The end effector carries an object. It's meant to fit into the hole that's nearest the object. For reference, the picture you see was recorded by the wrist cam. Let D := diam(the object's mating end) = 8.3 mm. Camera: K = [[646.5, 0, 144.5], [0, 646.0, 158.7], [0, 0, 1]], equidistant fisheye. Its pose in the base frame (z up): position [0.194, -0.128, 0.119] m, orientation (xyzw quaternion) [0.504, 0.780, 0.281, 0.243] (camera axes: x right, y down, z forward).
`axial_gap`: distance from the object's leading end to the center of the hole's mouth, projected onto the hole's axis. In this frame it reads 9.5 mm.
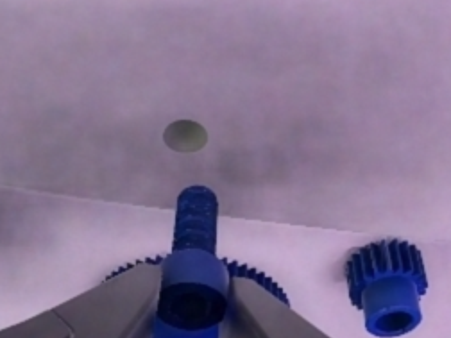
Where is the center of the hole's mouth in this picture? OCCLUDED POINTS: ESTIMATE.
(185, 137)

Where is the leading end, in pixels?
(197, 201)

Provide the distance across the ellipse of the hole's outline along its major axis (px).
44

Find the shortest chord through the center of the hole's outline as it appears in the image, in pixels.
33

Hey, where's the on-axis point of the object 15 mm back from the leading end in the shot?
(195, 252)

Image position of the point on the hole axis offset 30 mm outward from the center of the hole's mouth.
(176, 253)

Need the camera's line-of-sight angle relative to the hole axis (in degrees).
41.3

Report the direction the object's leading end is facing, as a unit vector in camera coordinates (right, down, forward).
[0.09, -0.58, 0.81]

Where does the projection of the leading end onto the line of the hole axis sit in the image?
(183, 170)

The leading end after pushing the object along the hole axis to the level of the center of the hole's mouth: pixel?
(199, 168)

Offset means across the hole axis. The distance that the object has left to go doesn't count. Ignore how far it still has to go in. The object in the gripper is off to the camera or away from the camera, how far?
Away from the camera, 8.5 mm.

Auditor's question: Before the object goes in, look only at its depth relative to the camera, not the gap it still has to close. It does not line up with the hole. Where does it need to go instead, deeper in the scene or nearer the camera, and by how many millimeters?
Nearer the camera, 8.5 mm

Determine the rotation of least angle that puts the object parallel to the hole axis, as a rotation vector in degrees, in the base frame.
[-3, 7, 0]

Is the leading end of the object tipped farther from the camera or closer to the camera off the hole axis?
Farther

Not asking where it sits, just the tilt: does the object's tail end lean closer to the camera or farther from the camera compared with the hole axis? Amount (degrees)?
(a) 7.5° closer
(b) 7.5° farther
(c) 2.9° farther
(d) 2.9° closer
a

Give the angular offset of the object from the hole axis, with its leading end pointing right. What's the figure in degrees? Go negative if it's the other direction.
-0.2

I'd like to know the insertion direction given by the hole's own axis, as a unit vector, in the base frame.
[0.00, 0.00, -1.00]

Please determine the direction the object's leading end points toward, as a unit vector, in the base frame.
[0.12, 0.05, -0.99]

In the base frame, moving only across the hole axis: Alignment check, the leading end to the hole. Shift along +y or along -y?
-y
